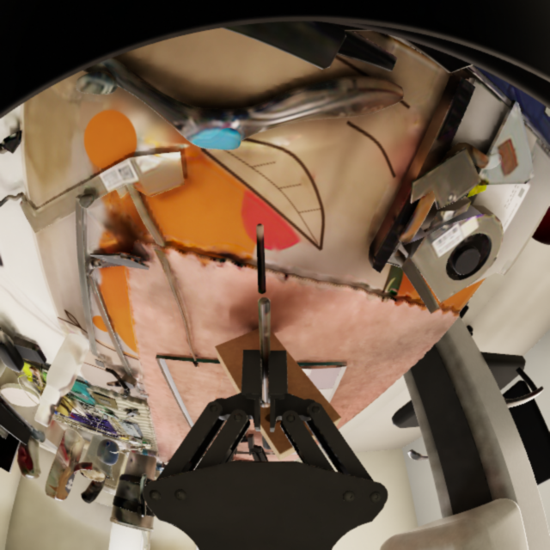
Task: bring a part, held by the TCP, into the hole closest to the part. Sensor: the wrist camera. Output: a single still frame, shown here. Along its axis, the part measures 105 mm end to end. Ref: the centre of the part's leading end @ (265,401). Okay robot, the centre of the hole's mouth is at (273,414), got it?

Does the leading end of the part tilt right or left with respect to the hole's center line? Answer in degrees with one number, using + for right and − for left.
0
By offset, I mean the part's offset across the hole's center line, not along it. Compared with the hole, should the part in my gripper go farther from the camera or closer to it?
It should go farther from the camera.
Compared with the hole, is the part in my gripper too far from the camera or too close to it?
It's too close to the camera.
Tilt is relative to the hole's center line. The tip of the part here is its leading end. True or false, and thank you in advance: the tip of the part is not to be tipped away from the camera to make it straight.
False
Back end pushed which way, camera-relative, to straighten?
Toward the camera.
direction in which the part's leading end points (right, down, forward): [-0.01, 0.81, 0.59]
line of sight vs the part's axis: 28 degrees
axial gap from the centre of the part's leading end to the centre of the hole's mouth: 27.5 mm
